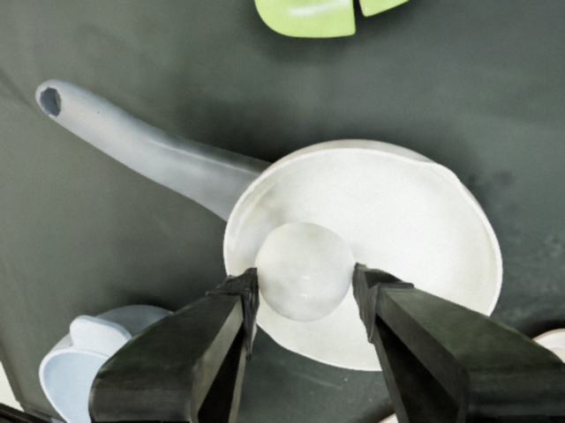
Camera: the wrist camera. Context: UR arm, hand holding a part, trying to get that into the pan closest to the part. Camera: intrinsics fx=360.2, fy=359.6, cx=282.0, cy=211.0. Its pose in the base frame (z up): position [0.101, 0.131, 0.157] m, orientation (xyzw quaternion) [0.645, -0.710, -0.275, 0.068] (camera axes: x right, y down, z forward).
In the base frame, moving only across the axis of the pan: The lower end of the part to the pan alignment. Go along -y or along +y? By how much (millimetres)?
-y, 15.0 mm
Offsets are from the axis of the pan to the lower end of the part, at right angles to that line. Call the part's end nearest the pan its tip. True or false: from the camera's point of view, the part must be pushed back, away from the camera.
True
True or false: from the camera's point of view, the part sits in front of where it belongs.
True
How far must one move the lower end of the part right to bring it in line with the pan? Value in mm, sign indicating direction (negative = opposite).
18.6
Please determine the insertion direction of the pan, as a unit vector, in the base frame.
[0.00, 0.00, -1.00]
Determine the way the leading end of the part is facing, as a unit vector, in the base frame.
[0.10, 0.00, -1.00]
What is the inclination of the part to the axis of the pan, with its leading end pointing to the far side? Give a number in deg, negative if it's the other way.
-5.3
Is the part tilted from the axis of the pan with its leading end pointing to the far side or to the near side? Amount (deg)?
near side, 5.3 degrees
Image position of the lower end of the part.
[307, 258]
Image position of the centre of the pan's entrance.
[348, 277]
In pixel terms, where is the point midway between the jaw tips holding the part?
[305, 272]
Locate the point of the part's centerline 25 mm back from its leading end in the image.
[294, 305]
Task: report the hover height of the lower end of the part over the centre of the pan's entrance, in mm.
7.1 mm
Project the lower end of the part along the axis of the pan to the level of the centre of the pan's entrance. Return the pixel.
[310, 248]
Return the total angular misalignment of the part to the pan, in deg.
5.5 degrees
